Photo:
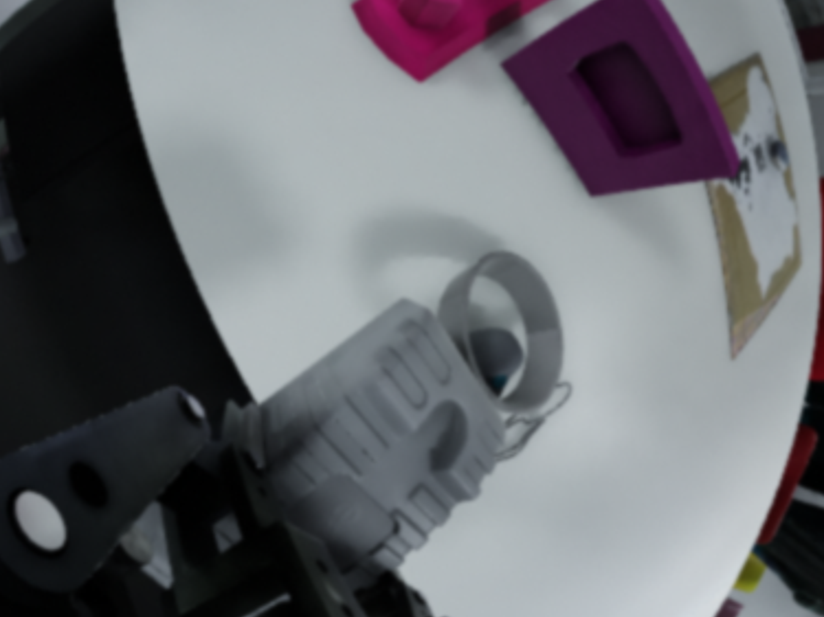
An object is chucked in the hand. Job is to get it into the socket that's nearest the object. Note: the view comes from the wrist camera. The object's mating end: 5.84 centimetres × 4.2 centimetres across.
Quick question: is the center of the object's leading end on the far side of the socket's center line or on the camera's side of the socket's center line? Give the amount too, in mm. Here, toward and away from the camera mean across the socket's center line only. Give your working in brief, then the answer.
Leading end at (460, 363), socket at (625, 103)
Gap along the axis ≈ 156.0 mm
Pushed straight in, it lands at (643, 131)
Its miss has a component of 10.7 px away from the camera
Scale that way ≈ 1.41 px/mm
Offset = 10.7 / 1.41 = 7.6 mm
So: 7.6 mm to the far side
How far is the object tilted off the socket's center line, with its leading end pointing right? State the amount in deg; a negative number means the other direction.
8
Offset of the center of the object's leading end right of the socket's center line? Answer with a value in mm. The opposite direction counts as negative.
16.5
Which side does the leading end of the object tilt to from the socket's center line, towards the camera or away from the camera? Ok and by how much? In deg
2° away
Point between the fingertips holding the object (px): (295, 479)
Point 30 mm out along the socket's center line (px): (603, 130)
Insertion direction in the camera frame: [0.68, -0.69, 0.25]
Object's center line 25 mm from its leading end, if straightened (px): (412, 415)
